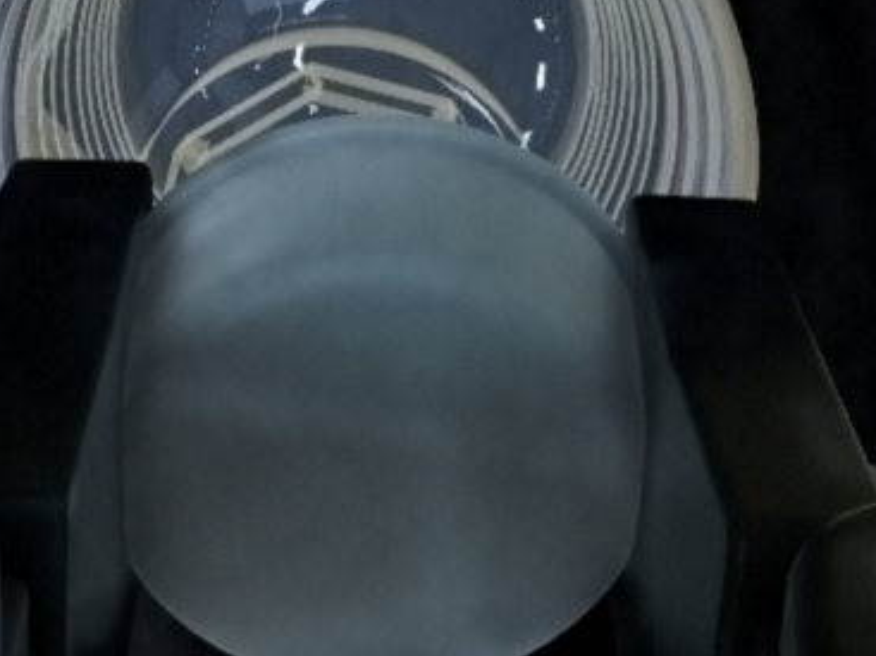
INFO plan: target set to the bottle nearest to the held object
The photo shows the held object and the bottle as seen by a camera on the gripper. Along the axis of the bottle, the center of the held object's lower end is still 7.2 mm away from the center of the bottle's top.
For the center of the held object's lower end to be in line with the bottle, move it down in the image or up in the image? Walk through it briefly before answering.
Leading end at (380, 353), bottle at (337, 273)
Gap along the axis ≈ 7.2 mm
Pushed straight on, it lands at (380, 327)
Its miss has a component of 55.0 px down in the image
Scale that way ≈ 17.58 px/mm
Offset = 55.0 / 17.58 = 3.1 mm
Final answer: Up
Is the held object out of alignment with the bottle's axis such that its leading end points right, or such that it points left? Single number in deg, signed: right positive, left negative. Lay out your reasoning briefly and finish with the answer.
Leading end at (380, 353)
10 mm back along its center line: (378, 470)
If it were straight, that would be at (382, 395)
The difference has a component of 4.0 px left
At about 20.48 px/mm, that's 4.0 / 20.48 = 0.2 mm
Its rear end leans asin(0.2 / 10) = 1° that way, so its leading end points right
Final answer: 1
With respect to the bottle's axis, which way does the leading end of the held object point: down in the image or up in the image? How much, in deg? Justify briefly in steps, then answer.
Leading end at (380, 353)
10 mm back along its center line: (378, 470)
If it were straight, that would be at (382, 395)
The difference has a component of 79.0 px down in the image
At about 19.86 px/mm, that's 79.0 / 19.86 = 4.0 mm
Its rear end leans asin(4.0 / 10) = 24° that way, so its leading end points up in the image
Final answer: Up, 24°
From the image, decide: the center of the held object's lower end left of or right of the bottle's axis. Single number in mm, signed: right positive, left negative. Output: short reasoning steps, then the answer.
Leading end at (380, 353), bottle at (337, 273)
Gap along the axis ≈ 7.2 mm
Pushed straight on, it lands at (380, 327)
Its miss has a component of 42.4 px right
Scale that way ≈ 17.89 px/mm
Offset = 42.4 / 17.89 = 2.4 mm
Final answer: 2.4
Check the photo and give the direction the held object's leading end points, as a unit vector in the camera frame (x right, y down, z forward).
[-0.03, -0.59, 0.81]
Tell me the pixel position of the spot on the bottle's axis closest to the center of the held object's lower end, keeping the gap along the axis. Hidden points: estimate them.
(335, 296)
